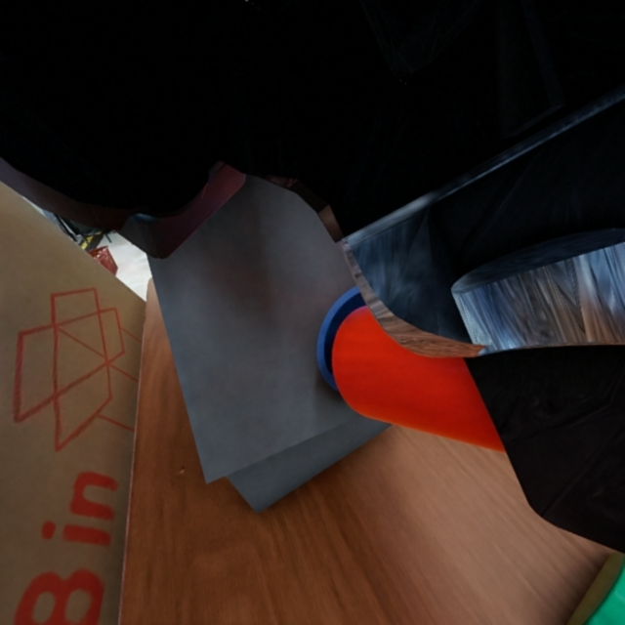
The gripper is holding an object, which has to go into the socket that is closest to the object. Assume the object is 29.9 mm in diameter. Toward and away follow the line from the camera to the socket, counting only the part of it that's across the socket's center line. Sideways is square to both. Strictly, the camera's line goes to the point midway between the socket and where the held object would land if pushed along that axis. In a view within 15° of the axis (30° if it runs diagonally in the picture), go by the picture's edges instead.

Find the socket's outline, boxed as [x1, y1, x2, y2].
[323, 289, 408, 388]

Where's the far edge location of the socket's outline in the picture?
(400, 357)

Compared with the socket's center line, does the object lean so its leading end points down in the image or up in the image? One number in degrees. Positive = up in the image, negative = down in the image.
-21

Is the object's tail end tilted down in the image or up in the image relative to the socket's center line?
up

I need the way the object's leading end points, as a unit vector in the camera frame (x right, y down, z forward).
[-0.50, 0.15, 0.85]

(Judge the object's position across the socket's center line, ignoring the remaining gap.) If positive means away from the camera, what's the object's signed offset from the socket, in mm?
-1 mm

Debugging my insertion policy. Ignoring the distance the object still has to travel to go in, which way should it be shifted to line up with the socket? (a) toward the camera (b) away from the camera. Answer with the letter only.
b

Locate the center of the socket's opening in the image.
(369, 340)

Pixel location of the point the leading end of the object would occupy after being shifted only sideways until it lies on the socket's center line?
(386, 348)

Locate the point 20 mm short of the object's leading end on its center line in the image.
(443, 359)

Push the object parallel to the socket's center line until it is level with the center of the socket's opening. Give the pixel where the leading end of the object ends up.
(360, 350)

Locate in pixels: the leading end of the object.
(376, 359)
